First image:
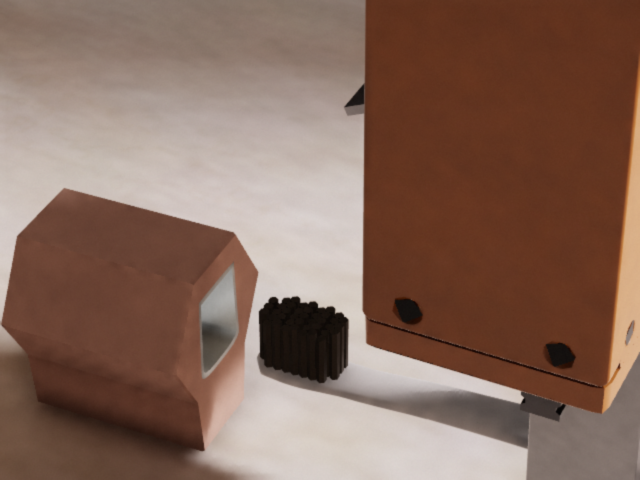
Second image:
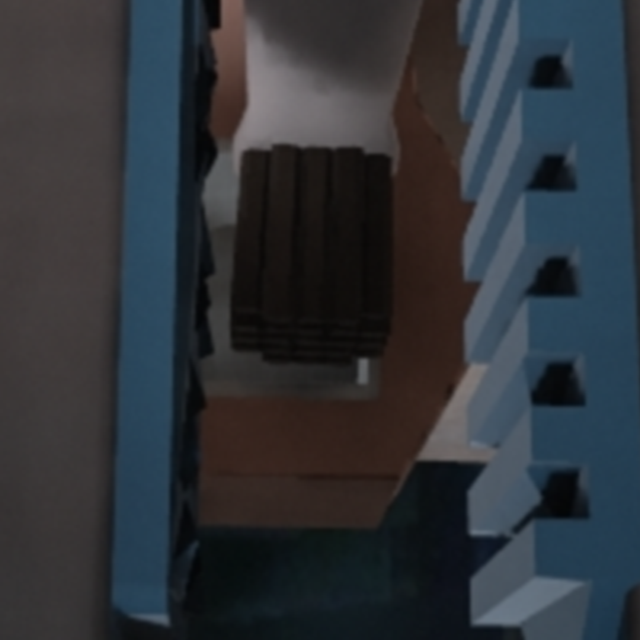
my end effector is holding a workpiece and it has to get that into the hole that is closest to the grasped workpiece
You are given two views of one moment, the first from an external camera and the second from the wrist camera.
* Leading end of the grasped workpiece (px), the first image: [260, 331]
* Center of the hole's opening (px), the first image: [218, 321]
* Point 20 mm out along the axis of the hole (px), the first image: [296, 343]
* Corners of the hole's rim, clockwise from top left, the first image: [233, 266], [237, 335], [204, 377], [199, 307]
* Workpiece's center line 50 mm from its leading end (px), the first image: [463, 391]
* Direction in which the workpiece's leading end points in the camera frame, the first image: [-0.90, -0.25, 0.35]
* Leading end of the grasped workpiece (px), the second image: [309, 268]
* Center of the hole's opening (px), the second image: [279, 264]
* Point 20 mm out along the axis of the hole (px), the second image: [279, 211]
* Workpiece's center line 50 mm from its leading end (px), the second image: [327, 88]
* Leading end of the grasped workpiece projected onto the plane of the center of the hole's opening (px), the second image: [307, 297]
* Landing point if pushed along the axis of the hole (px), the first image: [213, 318]
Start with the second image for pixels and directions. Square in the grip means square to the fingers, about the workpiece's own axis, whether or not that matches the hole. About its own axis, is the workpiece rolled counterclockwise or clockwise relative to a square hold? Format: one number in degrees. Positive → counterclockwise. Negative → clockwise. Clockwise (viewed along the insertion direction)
-2
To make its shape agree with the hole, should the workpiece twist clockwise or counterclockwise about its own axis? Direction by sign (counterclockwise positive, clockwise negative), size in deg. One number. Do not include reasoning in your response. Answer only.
1
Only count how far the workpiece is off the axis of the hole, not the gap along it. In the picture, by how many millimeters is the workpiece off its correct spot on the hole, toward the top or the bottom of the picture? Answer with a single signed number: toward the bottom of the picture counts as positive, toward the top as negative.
+2.9 mm
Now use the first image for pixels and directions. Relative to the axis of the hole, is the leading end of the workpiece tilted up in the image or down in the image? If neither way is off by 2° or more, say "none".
none
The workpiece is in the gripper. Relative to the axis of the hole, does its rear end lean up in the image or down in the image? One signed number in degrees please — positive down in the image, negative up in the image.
1
